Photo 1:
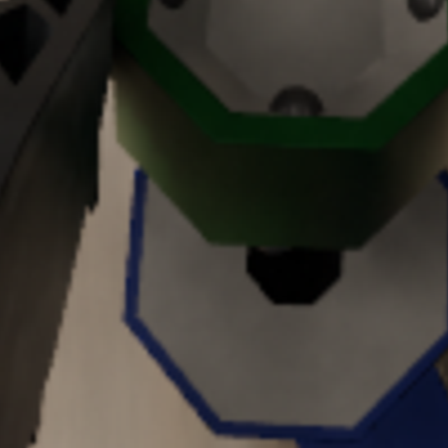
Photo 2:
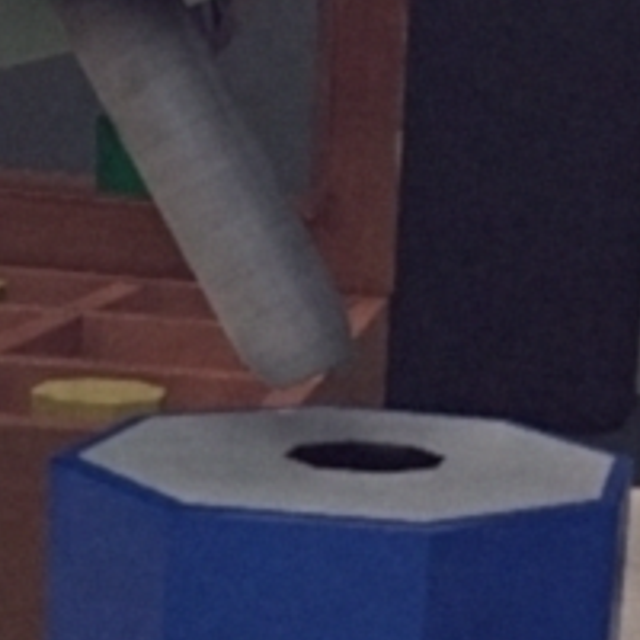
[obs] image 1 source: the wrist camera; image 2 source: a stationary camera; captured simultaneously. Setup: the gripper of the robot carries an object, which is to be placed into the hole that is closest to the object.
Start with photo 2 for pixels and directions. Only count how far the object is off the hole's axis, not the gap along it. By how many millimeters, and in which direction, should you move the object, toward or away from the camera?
1.7 mm away from the camera
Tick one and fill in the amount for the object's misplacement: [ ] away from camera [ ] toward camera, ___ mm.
Toward camera, 1.7 mm
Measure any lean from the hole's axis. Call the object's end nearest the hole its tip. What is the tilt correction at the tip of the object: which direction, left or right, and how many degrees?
Left, 29°
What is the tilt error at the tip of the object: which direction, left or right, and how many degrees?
Right, 29°
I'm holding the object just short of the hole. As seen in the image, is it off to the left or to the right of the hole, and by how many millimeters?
To the left, 3.4 mm
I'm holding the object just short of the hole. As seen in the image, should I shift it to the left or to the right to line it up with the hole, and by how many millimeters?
To the right, 3.4 mm
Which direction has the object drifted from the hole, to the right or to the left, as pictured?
It has drifted to the left.
